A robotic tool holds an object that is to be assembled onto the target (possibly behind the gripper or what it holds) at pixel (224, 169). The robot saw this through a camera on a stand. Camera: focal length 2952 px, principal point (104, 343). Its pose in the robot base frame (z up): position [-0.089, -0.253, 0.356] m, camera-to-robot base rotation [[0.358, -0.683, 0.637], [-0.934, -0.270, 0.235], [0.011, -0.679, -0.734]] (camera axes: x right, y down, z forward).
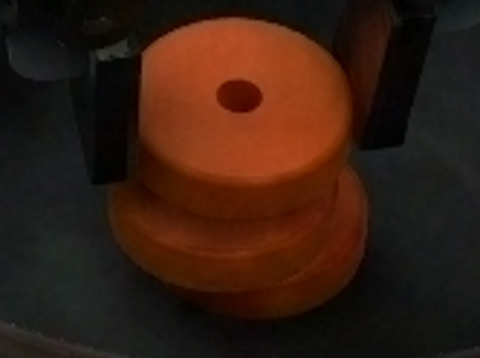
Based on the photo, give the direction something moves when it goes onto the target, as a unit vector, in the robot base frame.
[0.00, 0.00, -1.00]

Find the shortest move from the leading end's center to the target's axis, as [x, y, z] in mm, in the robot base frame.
[-3.5, 0.5, 0.0]

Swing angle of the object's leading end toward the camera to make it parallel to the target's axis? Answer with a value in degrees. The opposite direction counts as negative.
4

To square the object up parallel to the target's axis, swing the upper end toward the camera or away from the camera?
away

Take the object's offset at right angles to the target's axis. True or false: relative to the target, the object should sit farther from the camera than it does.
False

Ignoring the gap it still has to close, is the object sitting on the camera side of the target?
No

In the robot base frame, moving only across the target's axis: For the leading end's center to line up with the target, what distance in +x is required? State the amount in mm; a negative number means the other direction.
-3.5

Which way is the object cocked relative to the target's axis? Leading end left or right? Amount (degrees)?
left, 1 degree
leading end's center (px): (235, 139)
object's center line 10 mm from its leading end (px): (239, 96)
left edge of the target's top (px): (110, 162)
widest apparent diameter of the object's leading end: 228 px
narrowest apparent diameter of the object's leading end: 166 px
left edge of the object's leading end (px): (121, 131)
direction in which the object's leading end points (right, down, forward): [-0.03, 0.63, 0.78]
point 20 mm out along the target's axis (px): (229, 77)
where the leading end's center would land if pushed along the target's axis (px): (234, 155)
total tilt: 4 degrees
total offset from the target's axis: 3.5 mm
